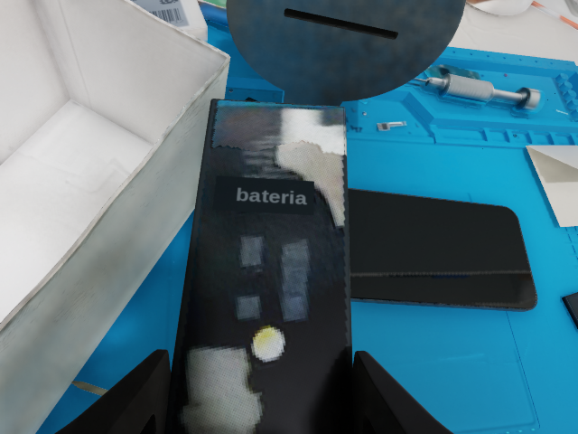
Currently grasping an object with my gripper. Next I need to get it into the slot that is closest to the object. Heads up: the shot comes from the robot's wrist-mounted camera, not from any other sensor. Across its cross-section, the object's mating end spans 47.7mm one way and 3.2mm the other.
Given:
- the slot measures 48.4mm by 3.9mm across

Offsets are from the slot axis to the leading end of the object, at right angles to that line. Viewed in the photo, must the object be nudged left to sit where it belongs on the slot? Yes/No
No
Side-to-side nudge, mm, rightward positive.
23 mm
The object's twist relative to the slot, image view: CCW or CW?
CCW
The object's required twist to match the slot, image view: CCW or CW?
CW
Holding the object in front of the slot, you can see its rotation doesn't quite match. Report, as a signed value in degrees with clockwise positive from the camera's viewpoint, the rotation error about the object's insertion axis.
-8.2 degrees
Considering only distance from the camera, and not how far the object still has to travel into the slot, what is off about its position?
It is too close to the camera
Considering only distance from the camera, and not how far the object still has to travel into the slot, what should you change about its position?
Move it farther from the camera
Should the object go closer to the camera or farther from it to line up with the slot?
Farther
